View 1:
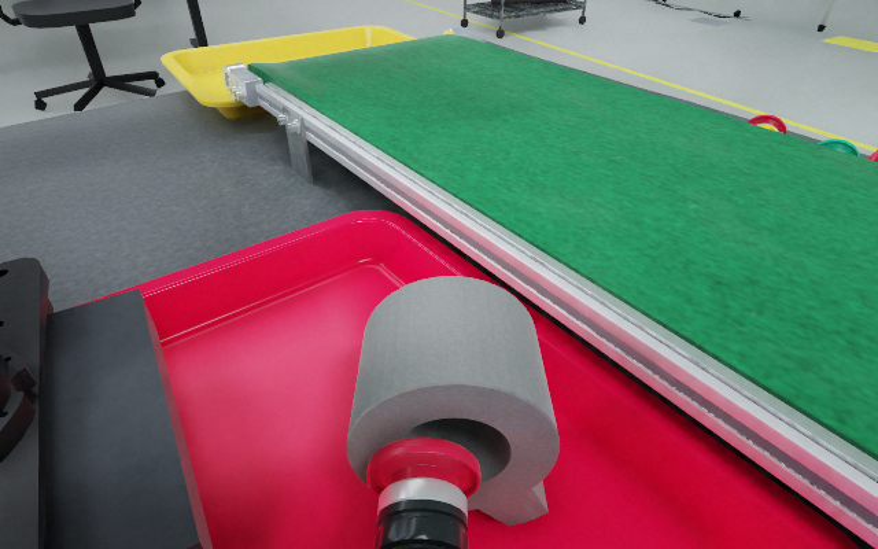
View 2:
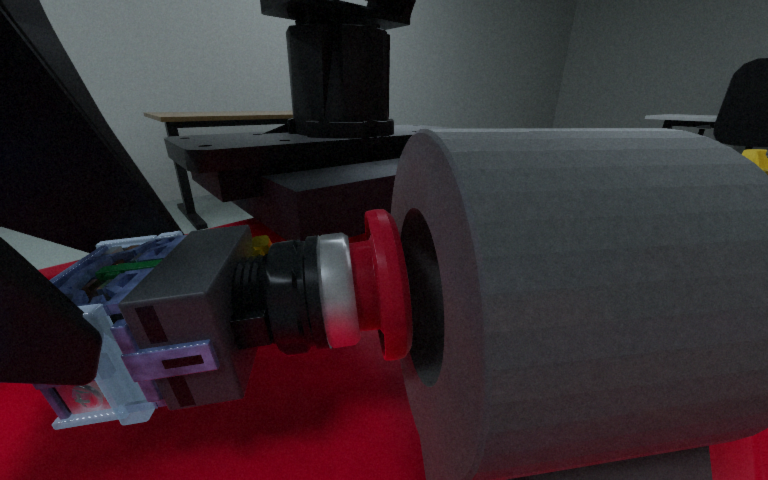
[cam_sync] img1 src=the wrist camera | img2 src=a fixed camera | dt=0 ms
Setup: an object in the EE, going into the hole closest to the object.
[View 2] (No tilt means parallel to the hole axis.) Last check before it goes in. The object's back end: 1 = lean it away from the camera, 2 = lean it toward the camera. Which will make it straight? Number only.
2
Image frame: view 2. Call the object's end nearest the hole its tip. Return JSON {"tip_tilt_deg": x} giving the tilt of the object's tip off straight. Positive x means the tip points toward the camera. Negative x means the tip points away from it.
{"tip_tilt_deg": 3}
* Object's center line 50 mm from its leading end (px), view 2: (209, 306)
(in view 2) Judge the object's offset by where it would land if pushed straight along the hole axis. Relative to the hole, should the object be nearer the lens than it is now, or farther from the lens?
Nearer
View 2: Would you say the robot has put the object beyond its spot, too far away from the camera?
Yes
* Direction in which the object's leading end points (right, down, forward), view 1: [0.01, -0.66, 0.75]
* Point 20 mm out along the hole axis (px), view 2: (331, 300)
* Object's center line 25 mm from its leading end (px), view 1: (421, 533)
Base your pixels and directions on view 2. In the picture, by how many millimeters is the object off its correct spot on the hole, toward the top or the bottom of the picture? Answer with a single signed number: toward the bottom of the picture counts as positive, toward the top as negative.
-4 mm
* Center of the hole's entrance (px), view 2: (416, 293)
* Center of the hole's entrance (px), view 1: (452, 455)
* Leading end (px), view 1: (424, 460)
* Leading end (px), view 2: (403, 280)
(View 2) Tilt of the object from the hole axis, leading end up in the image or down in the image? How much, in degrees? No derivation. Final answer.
Up, 4°
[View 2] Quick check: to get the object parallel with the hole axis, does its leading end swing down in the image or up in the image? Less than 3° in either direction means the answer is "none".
Down
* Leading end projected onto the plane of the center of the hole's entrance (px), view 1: (424, 458)
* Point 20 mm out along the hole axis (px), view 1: (454, 509)
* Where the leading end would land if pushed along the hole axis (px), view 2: (406, 279)
